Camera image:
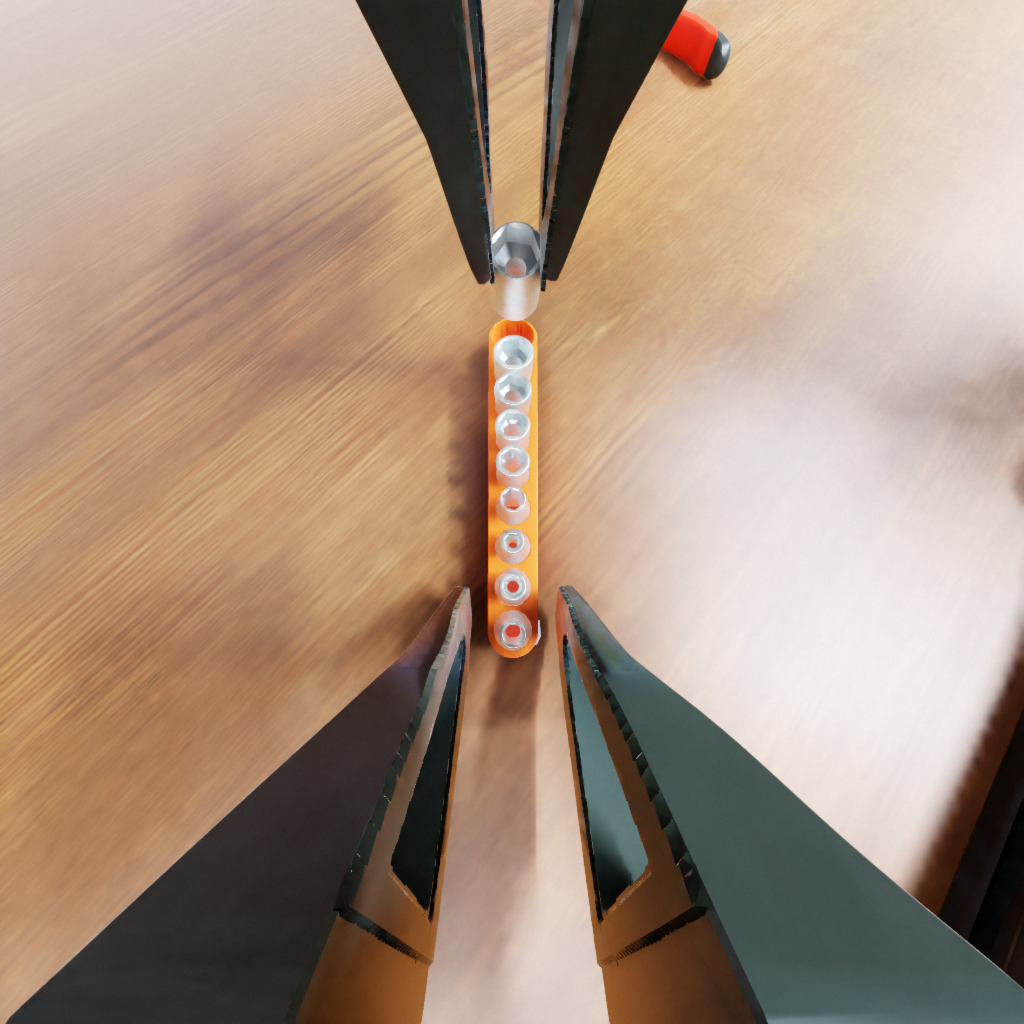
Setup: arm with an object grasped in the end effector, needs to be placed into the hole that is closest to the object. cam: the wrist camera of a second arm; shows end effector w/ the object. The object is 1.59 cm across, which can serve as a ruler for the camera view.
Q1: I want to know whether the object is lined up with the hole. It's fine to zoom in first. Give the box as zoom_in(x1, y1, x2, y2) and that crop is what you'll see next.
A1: zoom_in(410, 180, 650, 420)
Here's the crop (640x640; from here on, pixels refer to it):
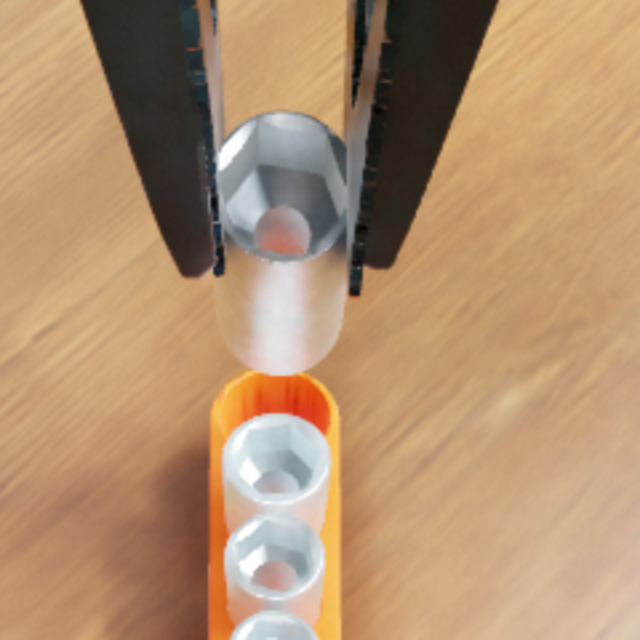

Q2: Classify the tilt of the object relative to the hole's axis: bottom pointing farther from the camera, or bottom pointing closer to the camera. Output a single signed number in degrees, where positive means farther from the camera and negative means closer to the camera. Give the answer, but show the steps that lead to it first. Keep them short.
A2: If it were straight, the object would be seen about 48° from end-on
It's seen about 31° from end-on
Its tail end leans 48 - 31 = 17° closer to the camera, so its bottom points farther from the camera
=> +17

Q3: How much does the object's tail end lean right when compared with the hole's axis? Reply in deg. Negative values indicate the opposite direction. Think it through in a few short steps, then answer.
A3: Bottom at (279, 313)
20 mm back along its center line: (285, 190)
If it were straight, that would be at (281, 137)
The difference has a component of 3.8 px right
At about 9.8 px/mm, that's 3.8 / 9.8 = 0.4 mm
Its tail end leans asin(0.4 / 20) = 1° that way, so its bottom points left
=> +1

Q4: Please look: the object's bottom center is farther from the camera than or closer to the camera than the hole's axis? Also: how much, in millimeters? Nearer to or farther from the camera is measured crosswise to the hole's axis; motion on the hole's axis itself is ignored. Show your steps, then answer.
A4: Bottom at (279, 313), hole at (274, 415)
Gap along the axis ≈ 16.7 mm
Pushed straight in, it lands at (278, 417)
Its miss has a component of 1.5 px closer to the camera
Scale that way ≈ 5.78 px/mm
Offset = 1.5 / 5.78 = 0.3 mm
=> Closer, 0.3 mm

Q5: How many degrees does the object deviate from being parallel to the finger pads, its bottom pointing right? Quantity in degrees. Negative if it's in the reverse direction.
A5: -1
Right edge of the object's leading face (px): (342, 314)
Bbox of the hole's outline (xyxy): [219, 371, 329, 462]
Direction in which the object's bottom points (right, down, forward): [-0.02, -0.05, 1.00]
